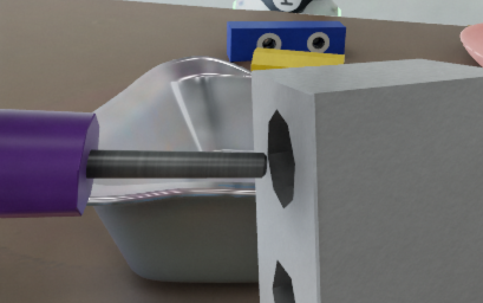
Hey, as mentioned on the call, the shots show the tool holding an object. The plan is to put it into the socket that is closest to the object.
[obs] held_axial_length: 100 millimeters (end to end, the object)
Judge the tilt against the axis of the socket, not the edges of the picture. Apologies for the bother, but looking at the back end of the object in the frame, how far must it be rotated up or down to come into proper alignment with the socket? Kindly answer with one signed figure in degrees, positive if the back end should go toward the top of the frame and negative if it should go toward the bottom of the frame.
-10°
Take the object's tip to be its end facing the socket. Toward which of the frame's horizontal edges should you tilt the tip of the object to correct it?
Toward the top edge
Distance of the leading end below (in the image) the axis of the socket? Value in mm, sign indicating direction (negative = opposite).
1.0
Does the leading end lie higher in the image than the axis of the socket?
no
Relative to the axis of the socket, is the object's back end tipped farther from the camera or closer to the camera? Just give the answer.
farther
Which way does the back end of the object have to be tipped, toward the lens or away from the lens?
Toward the lens
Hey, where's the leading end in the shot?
(266, 165)
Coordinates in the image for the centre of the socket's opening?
(280, 158)
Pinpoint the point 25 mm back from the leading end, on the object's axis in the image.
(148, 164)
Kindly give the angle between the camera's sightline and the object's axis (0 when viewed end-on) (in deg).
83
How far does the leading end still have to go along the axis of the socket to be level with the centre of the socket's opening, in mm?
3.4 mm
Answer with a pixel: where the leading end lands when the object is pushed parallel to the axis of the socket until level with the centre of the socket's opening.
(280, 163)
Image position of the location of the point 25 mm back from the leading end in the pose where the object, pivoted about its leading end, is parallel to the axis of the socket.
(147, 185)
